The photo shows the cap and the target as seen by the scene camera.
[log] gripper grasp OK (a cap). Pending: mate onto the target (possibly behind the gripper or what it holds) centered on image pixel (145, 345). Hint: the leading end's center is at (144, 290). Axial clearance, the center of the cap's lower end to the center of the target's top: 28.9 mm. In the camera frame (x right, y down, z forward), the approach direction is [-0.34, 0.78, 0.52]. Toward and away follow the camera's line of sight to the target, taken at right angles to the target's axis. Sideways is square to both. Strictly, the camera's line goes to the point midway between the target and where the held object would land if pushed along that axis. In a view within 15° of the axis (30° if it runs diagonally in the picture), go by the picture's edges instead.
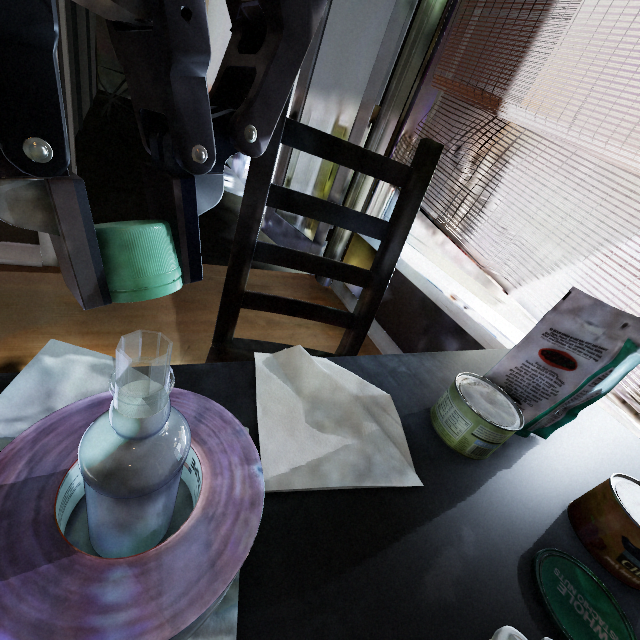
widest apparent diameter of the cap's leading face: 81 px
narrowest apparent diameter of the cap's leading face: 18 px
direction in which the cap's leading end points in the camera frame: [0.04, 0.92, 0.39]
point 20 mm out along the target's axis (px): (148, 305)
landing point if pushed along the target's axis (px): (140, 351)
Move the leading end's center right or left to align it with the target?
right
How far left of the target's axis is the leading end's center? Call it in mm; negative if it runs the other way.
1.6
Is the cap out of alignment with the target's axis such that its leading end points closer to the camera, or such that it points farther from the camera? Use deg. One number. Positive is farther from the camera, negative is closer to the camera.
-19
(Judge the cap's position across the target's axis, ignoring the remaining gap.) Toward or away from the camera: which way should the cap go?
Away from the camera
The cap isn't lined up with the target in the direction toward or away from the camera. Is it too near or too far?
Too near
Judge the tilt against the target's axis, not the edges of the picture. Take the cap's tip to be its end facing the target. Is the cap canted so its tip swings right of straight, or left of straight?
Right
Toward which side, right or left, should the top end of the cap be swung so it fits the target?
right
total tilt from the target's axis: 25 degrees
